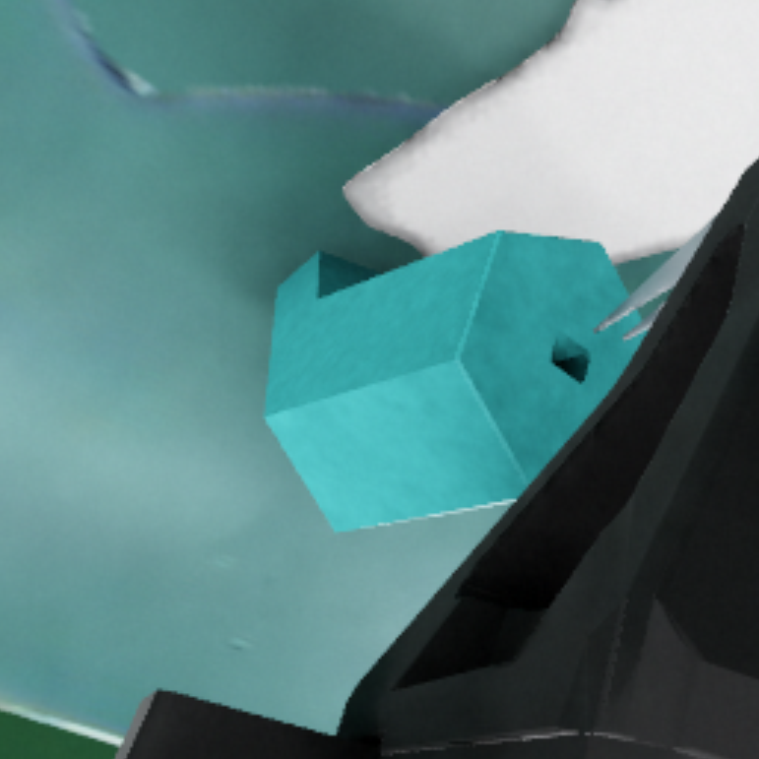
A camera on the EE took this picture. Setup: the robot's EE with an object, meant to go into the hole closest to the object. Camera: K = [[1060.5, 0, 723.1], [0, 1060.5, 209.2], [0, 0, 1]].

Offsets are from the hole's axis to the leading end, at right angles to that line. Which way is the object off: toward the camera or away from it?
Away from the camera, 7 mm.
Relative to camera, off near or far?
Far
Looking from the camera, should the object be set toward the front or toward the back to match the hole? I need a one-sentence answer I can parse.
It should be set toward the front.
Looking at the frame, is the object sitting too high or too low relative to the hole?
Too high
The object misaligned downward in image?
No
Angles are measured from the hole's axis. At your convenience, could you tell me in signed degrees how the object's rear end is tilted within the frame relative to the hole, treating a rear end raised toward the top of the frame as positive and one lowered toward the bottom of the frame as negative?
+10.7°
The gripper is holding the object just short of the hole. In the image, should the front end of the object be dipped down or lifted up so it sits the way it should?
up
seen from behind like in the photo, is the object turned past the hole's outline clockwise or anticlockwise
anticlockwise
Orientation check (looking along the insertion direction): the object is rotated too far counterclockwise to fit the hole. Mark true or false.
True
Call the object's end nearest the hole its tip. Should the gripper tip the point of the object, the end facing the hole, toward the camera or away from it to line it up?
Toward the camera
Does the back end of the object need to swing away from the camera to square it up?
Yes
